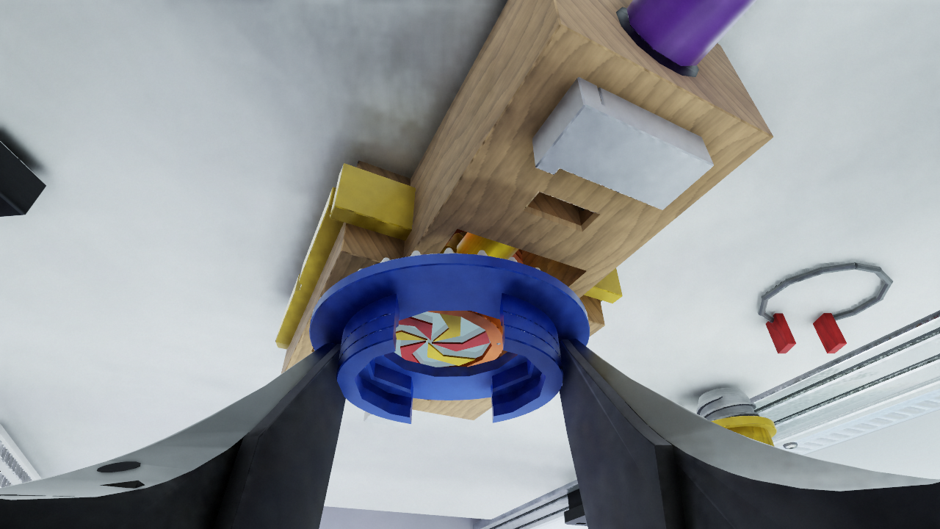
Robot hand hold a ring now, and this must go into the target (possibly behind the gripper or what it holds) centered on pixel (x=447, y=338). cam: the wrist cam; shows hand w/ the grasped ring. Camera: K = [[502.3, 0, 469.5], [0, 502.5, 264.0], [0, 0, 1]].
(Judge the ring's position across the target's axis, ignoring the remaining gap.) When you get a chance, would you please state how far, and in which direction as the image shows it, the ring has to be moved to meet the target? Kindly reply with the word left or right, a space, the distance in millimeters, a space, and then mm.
left 1 mm
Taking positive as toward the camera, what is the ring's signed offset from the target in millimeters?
+27 mm
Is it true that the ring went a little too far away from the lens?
No
